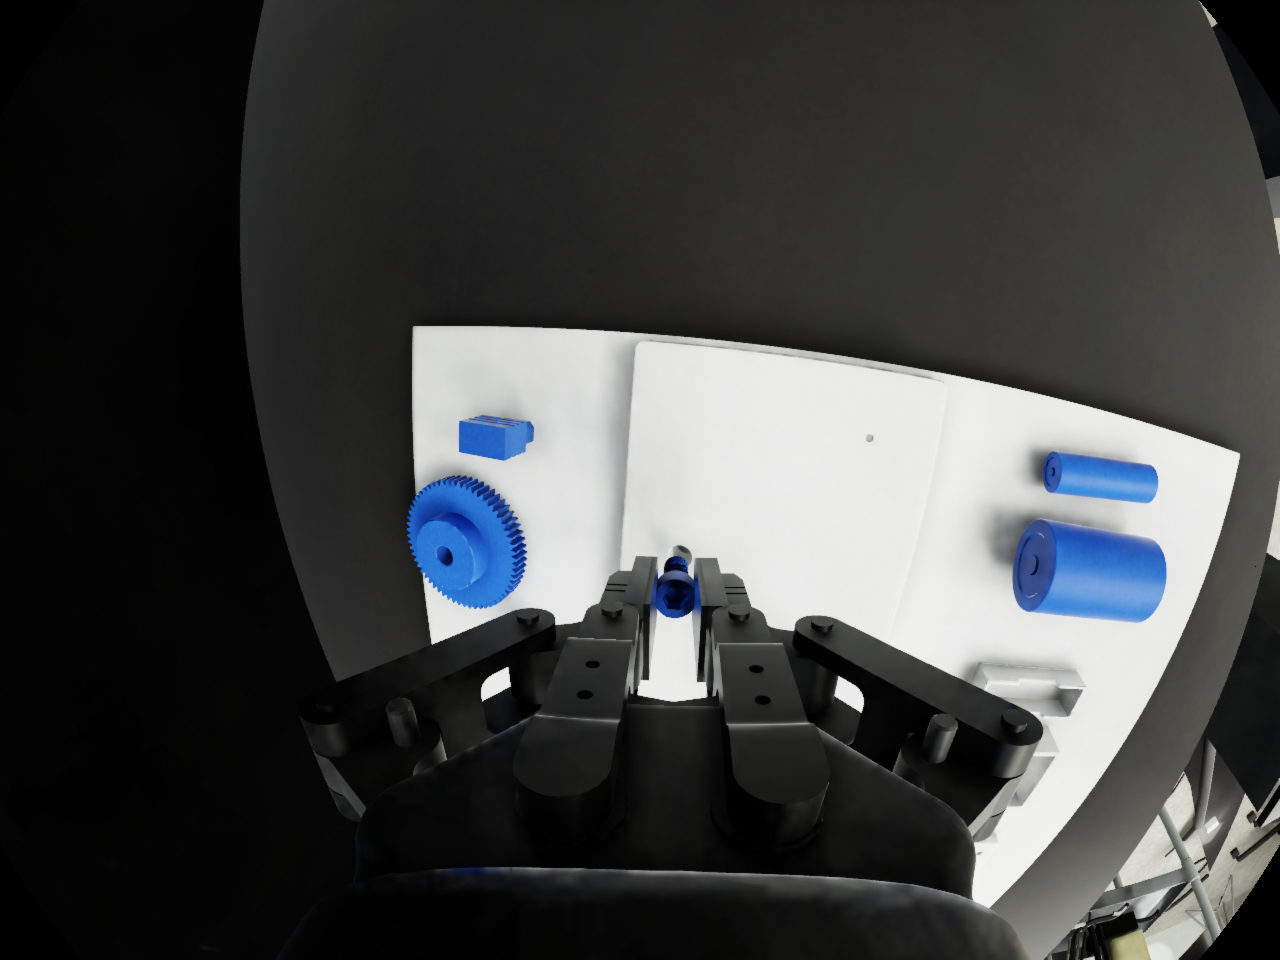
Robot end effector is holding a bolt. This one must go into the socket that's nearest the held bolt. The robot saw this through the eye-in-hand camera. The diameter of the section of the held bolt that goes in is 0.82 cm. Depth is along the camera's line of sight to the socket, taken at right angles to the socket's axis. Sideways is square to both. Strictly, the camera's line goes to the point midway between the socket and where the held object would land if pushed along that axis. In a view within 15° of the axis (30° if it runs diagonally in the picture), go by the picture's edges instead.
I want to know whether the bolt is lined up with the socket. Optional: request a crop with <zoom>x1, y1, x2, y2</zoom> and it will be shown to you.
<zoom>610, 540, 710, 640</zoom>
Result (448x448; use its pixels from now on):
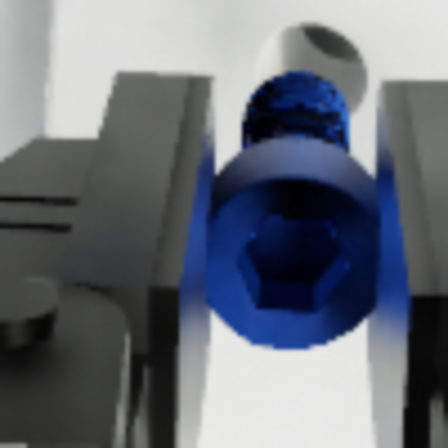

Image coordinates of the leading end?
[296, 119]

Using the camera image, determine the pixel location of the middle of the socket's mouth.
[311, 76]

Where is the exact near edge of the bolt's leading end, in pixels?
[320, 74]

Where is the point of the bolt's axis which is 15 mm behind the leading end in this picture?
[294, 191]

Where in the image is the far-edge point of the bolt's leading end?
[271, 164]

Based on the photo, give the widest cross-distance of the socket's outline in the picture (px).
110

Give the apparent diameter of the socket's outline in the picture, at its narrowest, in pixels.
98

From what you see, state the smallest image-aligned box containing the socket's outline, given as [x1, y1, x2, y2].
[258, 25, 364, 126]

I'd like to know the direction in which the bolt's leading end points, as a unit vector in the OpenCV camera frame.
[0.08, -0.18, 0.98]

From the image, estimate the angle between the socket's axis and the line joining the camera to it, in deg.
27

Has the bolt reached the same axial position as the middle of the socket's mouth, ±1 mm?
No

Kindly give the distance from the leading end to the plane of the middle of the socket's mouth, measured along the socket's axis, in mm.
8.5

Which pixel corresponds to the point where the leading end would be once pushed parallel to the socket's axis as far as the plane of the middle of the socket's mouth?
[320, 77]

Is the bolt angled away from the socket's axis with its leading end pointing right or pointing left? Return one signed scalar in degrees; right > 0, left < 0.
-9

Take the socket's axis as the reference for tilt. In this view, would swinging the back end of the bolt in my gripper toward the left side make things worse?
No

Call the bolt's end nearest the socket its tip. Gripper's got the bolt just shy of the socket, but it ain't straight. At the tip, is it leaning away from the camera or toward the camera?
Away

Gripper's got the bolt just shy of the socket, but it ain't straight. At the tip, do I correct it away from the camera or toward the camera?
Toward
